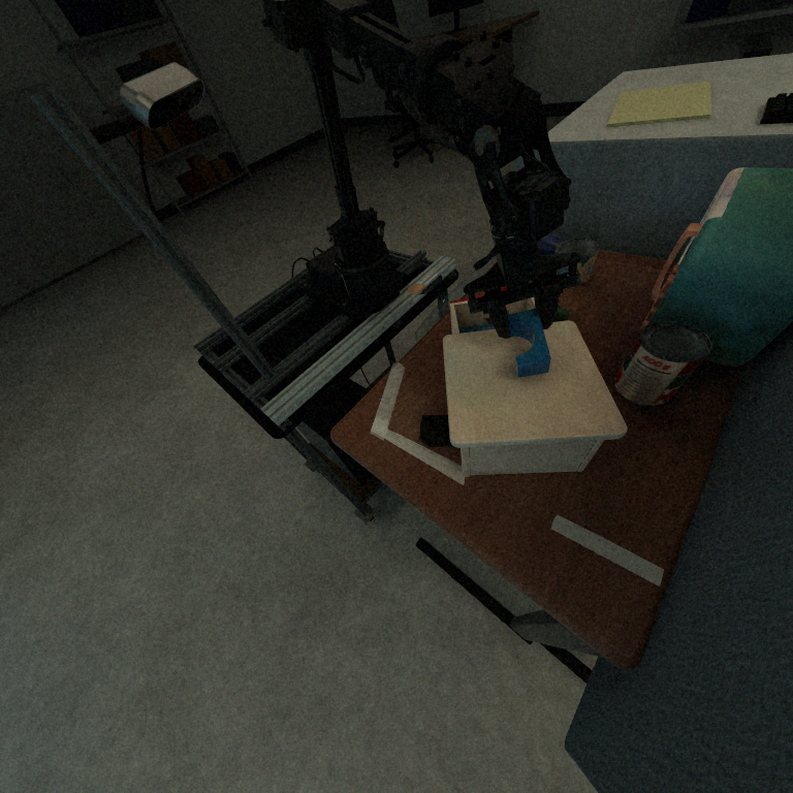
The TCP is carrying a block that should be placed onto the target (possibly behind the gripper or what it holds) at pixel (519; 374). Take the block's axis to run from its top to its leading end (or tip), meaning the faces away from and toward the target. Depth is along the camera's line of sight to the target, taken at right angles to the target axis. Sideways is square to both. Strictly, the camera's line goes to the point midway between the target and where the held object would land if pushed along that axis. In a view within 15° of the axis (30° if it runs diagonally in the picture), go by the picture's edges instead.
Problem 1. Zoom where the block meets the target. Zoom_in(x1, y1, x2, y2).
zoom_in(400, 200, 770, 570)
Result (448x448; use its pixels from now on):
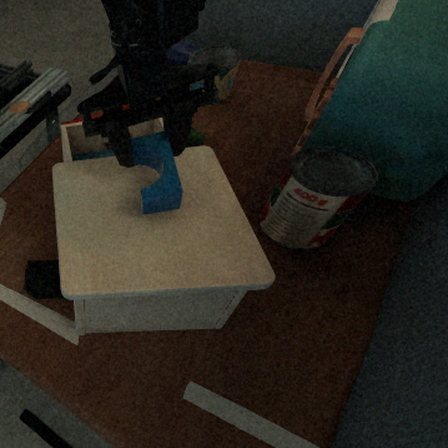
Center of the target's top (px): (144, 211)
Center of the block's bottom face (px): (154, 182)
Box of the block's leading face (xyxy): [130, 150, 180, 215]
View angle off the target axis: 41°
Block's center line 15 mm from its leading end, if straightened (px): (156, 169)
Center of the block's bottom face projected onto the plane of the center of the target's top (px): (152, 191)
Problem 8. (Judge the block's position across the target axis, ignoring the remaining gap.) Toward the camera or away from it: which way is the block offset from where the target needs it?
Away
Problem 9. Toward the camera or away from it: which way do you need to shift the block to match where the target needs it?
Toward
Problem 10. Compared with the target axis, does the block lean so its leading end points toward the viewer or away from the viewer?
Away
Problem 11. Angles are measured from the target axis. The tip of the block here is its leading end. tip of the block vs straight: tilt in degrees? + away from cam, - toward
+15°
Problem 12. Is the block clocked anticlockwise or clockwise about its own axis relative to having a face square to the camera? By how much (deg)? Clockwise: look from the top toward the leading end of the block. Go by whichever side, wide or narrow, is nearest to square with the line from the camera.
13° anticlockwise
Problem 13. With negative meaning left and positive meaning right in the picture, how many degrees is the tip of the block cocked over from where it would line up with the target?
4°
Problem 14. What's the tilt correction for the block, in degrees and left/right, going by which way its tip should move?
4° left
